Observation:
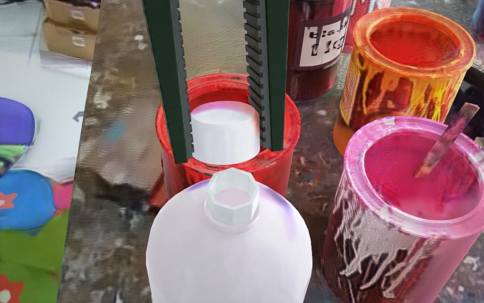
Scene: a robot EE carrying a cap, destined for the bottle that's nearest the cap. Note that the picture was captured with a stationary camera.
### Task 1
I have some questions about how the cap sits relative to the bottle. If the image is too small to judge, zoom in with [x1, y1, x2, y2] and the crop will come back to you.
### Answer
[140, 100, 290, 250]
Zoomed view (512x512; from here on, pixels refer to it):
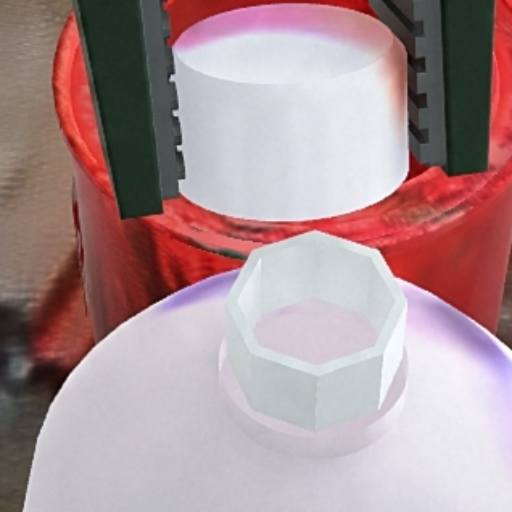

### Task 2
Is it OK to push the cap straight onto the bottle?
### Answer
Not yet. Tilt the cap's rear end 4.0 degrees right and 21.1 degrees closer to the camera, pivoting on its lower end. Shift the cap 0.0035 m right and 0.0047 m closer to the camera. Then slide it straight on.

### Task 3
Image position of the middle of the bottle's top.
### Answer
(316, 300)

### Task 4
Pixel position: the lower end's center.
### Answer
(290, 167)

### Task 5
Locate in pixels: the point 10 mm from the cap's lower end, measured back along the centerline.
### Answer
(286, 89)

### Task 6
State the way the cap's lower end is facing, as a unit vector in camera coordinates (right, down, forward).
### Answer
[0.04, 0.89, 0.46]

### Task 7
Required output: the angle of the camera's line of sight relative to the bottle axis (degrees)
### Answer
37.5

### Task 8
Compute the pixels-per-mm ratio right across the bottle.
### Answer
8.1

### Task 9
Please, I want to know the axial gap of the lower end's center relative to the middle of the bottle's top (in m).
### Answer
0.0193

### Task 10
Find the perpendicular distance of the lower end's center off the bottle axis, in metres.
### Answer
0.0059
